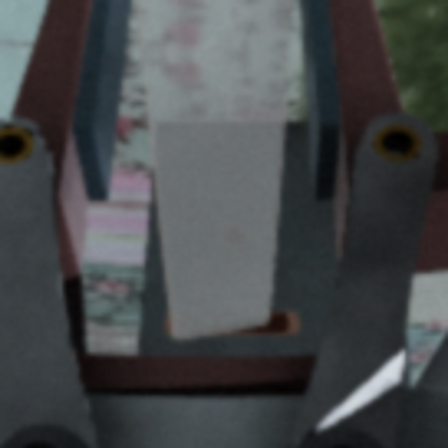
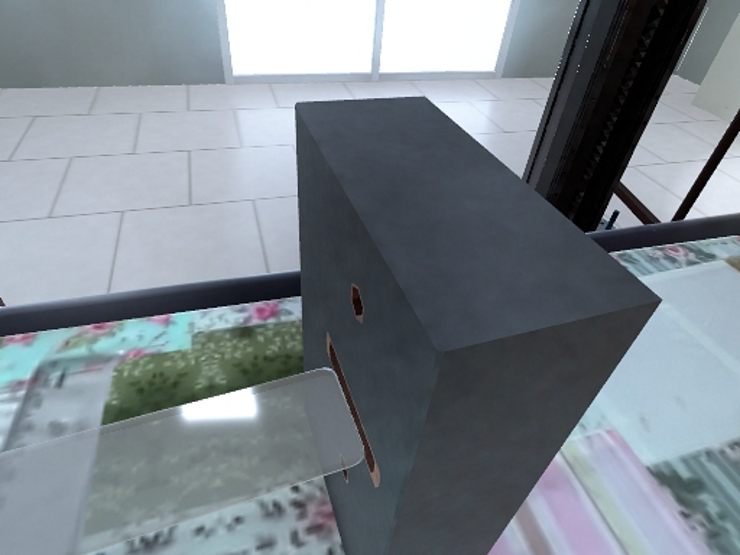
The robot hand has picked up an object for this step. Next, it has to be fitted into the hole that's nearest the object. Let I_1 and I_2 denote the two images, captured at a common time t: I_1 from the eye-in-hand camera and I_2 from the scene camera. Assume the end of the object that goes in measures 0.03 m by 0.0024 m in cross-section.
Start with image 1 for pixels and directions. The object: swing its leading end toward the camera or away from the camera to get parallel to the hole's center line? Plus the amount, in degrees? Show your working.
If it were straight, the object would be seen about 21° from end-on
It's seen about 26° from end-on
Its rear end leans 26 - 21 = 5° away from the camera, so its leading end points toward the camera
So: 5 deg away

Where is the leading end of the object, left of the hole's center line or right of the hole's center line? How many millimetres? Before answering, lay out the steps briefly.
Leading end at [221, 330], hole at [232, 323]
Gap along the axis ≈ 1.3 mm
Pushed straight in, it lands at [221, 332]
Its miss has a component of 11.8 px left
Scale that way ≈ 3.29 px/mm
Offset = 11.8 / 3.29 = 3.6 mm
So: 3.6 mm left

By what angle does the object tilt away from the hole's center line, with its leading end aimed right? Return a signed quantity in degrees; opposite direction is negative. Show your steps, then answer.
Leading end at [221, 330]
50 mm back along its center line: [219, 252]
If it were straight, that would be at [216, 266]
The difference has a component of 4.3 px right
At about 3.79 px/mm, that's 4.3 / 3.79 = 1.1 mm
Its rear end leans asin(1.1 / 50) = 1° that way, so its leading end points left
So: -1

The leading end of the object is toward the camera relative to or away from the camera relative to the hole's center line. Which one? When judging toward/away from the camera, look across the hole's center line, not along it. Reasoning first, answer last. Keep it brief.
Image 1: leading end at [221, 330], hole at [232, 323]
Image 2: leading end at [349, 408], hole at [349, 402]
Let g be the gap along the axis, d the offset away from image 1's camera, and s the offset to the right in image 1
s ≈ -3.6 mm
In image 1 it looks -2.2 mm out along the axis: 0.37 g + 0.93 d + 0.01 s = -2.2
In image 2 it looks 0.3 mm out along the axis: 0.98 g + 0.16 d + 0.12 s = 0.3
Solving: g = 1.2 mm, d = -2.8 mm
So: toward

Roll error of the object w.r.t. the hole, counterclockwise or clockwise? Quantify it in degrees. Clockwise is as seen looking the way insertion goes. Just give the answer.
13 deg counterclockwise

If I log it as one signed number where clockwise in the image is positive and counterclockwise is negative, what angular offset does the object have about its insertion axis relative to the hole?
-13°
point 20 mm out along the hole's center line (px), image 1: [231, 299]
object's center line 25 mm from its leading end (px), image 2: [236, 441]
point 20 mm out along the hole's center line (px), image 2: [263, 423]
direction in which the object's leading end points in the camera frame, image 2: [0.95, -0.21, 0.23]
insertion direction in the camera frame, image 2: [0.94, -0.16, 0.30]
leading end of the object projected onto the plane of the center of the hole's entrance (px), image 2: [354, 406]

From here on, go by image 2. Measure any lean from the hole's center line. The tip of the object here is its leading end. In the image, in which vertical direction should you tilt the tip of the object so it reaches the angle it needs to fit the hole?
Down

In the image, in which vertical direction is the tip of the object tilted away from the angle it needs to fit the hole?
Up

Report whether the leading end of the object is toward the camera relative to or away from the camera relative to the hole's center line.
toward

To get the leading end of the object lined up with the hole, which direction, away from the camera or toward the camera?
away
